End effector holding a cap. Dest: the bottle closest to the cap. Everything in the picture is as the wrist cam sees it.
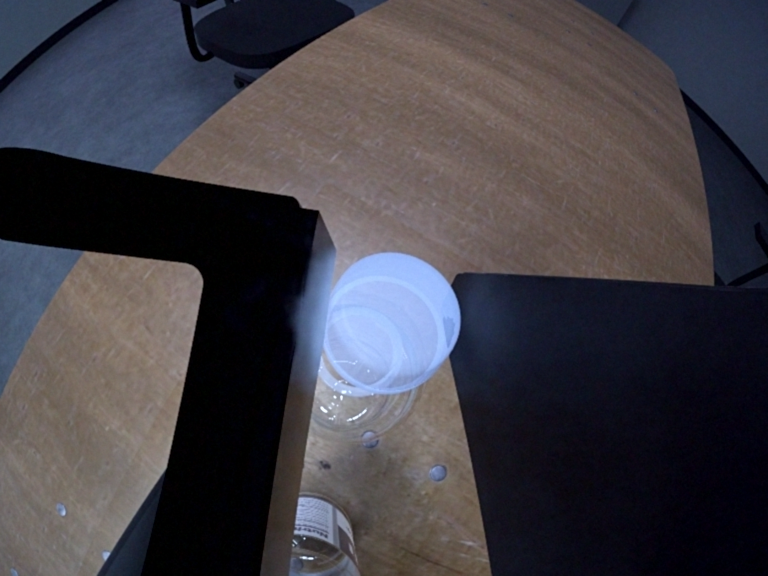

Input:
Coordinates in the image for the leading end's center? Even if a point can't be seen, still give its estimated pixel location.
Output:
x=384, y=331
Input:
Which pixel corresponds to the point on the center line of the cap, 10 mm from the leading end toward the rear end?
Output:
x=395, y=315
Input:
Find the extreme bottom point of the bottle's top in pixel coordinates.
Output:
x=357, y=397
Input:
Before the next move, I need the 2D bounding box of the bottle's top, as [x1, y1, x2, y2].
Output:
[311, 306, 403, 396]
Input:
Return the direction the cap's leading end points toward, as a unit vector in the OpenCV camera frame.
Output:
[-0.21, 0.43, 0.88]
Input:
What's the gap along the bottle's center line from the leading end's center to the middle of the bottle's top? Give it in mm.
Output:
Unclear from nearly end-on: roughly 27 to 40 mm. A look from the side would settle it.
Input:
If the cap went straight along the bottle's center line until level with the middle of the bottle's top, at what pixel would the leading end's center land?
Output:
x=368, y=357
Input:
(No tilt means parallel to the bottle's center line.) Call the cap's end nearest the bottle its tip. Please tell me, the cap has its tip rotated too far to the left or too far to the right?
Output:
Too far to the left.
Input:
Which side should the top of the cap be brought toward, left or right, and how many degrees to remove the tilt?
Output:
Left, 3.4°
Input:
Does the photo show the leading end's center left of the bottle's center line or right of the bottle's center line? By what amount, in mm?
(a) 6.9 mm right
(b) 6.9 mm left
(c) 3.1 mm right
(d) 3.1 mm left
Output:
c
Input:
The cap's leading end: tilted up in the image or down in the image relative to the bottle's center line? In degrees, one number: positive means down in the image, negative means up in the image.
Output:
5.1
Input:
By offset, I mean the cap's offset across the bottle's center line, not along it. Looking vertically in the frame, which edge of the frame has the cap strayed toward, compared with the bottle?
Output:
The bottom edge
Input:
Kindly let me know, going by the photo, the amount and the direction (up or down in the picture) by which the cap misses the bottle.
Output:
Down, 2.3 mm
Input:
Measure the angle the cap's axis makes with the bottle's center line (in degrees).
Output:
6.2
